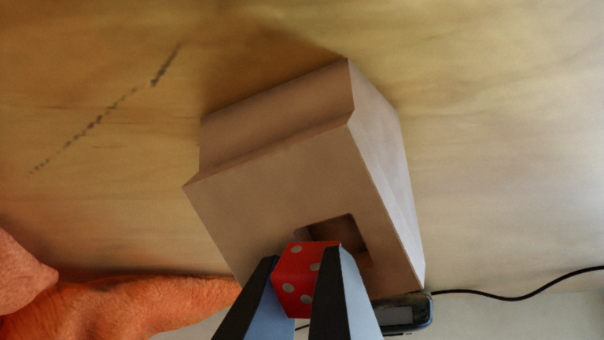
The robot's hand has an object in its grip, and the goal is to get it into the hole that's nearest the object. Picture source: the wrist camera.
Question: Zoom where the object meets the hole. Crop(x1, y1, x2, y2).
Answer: crop(240, 150, 420, 330)
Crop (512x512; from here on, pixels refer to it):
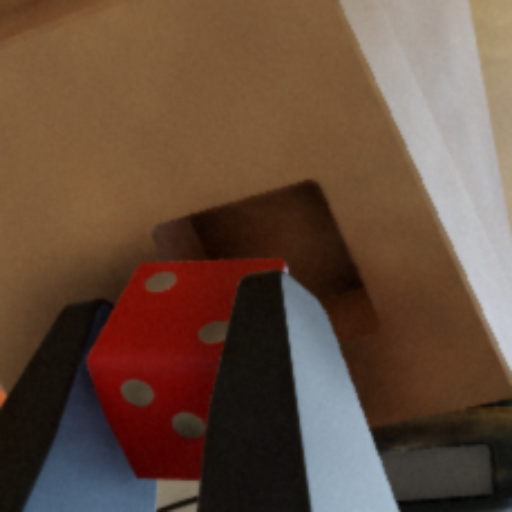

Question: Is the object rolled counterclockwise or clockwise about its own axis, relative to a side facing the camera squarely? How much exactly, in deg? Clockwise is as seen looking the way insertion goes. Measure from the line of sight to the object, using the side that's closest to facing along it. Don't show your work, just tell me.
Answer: Counterclockwise, 32 degrees

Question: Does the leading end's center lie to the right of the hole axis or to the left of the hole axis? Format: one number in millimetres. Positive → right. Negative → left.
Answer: -2

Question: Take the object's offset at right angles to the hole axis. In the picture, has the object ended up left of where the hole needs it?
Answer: Yes

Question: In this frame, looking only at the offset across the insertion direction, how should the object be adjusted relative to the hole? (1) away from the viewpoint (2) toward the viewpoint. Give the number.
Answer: 2

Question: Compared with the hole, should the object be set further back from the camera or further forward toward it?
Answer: Further forward

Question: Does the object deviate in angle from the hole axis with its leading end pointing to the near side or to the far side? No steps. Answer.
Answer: Near side

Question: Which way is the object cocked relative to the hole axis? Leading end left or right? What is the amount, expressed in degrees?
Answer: Right, 1 degree

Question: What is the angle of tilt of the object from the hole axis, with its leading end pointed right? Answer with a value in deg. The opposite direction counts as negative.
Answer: 1

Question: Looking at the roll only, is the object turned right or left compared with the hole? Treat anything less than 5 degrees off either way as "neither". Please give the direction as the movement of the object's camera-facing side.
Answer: Right
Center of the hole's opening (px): [264, 278]
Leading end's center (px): [225, 317]
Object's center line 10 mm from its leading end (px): [196, 387]
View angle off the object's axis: 43 degrees
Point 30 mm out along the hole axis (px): [182, 495]
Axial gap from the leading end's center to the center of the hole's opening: 2 mm
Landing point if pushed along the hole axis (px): [231, 303]
